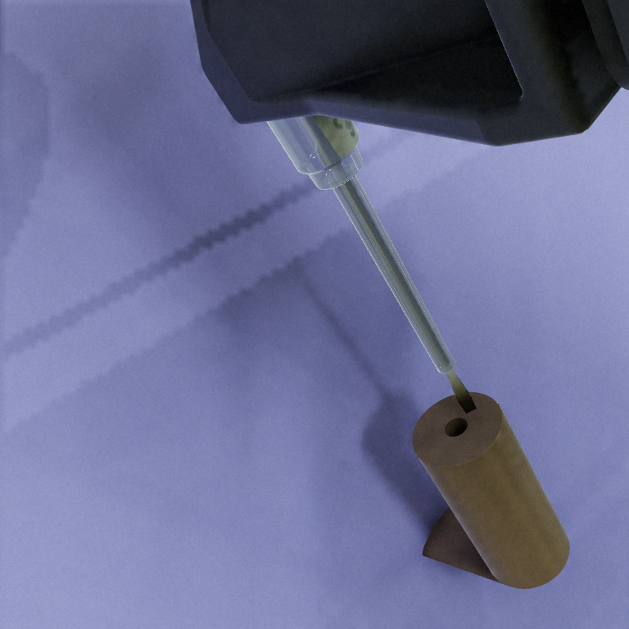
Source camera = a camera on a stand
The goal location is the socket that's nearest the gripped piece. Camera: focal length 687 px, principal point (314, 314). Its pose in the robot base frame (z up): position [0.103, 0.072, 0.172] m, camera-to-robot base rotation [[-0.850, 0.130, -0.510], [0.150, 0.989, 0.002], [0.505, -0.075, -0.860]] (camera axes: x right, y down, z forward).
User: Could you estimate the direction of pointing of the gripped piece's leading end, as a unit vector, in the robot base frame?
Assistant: [-0.56, 0.80, -0.22]
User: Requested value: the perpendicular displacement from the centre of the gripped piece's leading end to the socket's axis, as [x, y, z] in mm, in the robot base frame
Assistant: [3.9, 2.0, -2.4]
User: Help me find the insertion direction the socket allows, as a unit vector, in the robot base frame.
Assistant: [-0.56, 0.80, -0.23]
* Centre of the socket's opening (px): (456, 427)
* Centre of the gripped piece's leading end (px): (471, 410)
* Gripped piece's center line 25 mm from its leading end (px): (428, 333)
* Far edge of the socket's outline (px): (452, 419)
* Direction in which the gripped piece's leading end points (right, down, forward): [0.48, 0.74, 0.48]
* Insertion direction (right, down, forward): [0.48, 0.74, 0.48]
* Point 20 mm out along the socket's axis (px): (421, 367)
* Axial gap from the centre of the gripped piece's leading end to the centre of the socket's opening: 1.8 mm
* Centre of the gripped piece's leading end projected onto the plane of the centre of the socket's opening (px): (473, 415)
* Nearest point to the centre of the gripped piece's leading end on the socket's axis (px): (453, 422)
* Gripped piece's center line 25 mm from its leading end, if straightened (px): (428, 333)
